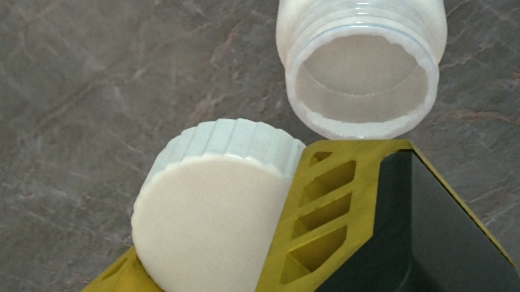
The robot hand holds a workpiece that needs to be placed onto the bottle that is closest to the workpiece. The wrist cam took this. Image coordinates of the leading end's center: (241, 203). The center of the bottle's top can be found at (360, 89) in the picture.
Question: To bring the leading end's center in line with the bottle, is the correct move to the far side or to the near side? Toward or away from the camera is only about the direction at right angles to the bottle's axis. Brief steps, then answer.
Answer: Leading end at (241, 203), bottle at (360, 89)
Gap along the axis ≈ 33.4 mm
Pushed straight on, it lands at (255, 107)
Its miss has a component of 25.0 px to the far side
Scale that way ≈ 3.21 px/mm
Offset = 25.0 / 3.21 = 7.8 mm
Final answer: near side

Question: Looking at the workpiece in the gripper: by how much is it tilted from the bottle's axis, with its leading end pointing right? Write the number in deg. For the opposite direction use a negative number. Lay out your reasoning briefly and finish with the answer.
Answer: Leading end at (241, 203)
10 mm back along its center line: (232, 230)
If it were straight, that would be at (236, 238)
The difference has a component of 3.6 px left
At about 4.82 px/mm, that's 3.6 / 4.82 = 0.7 mm
Its tail end leans asin(0.7 / 10) = 4° that way, so its leading end points right
Final answer: 4

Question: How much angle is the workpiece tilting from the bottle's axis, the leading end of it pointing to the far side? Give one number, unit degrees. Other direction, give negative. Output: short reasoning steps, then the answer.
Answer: Leading end at (241, 203)
10 mm back along its center line: (232, 230)
If it were straight, that would be at (236, 238)
The difference has a component of 6.8 px to the near side
At about 3.26 px/mm, that's 6.8 / 3.26 = 2.1 mm
Its tail end leans asin(2.1 / 10) = 12° that way, so its leading end points to the far side
Final answer: 12

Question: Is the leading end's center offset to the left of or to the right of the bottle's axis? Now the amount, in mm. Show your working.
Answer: Leading end at (241, 203), bottle at (360, 89)
Gap along the axis ≈ 33.4 mm
Pushed straight on, it lands at (255, 107)
Its miss has a component of 103.5 px left
Scale that way ≈ 4.12 px/mm
Offset = 103.5 / 4.12 = 25.1 mm
Final answer: 25.1 mm left
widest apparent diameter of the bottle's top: 152 px
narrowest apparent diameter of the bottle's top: 118 px
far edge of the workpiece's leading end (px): (237, 279)
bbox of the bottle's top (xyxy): [286, 26, 437, 144]
